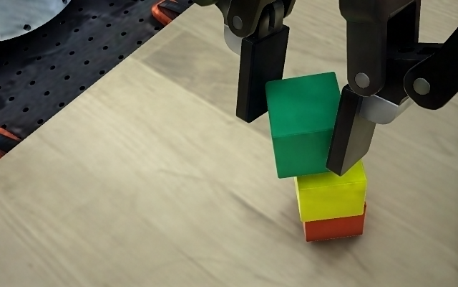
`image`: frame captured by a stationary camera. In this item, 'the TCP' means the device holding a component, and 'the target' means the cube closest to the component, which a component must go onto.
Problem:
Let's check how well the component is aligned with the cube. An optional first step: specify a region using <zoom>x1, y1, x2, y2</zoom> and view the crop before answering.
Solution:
<zoom>190, 40, 400, 250</zoom>
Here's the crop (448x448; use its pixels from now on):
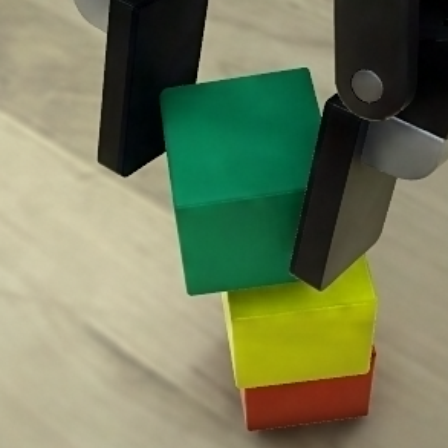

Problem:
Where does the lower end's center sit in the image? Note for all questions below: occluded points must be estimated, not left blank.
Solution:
(249, 228)

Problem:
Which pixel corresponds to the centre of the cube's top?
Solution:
(291, 248)

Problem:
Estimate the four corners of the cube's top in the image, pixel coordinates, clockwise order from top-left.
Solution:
(211, 199), (347, 181), (379, 301), (230, 320)

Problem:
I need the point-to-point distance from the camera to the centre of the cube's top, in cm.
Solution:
22.4 cm

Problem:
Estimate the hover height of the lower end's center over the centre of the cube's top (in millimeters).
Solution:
3.0 mm

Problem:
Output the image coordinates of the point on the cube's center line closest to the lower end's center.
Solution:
(291, 239)

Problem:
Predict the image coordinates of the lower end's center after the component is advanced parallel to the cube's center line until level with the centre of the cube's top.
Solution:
(250, 236)

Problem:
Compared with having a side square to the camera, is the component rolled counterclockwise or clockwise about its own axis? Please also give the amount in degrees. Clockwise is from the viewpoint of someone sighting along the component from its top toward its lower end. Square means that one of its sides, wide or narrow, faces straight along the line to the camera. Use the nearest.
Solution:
Counterclockwise, 5°

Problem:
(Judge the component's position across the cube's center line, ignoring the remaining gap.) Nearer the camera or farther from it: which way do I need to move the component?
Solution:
Nearer the camera.

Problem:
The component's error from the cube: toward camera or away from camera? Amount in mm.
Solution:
Away from camera, 3.0 mm.

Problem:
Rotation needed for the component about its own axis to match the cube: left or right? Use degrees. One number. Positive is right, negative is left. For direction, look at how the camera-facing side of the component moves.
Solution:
0

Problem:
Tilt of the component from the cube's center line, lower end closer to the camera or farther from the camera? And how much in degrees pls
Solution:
0°
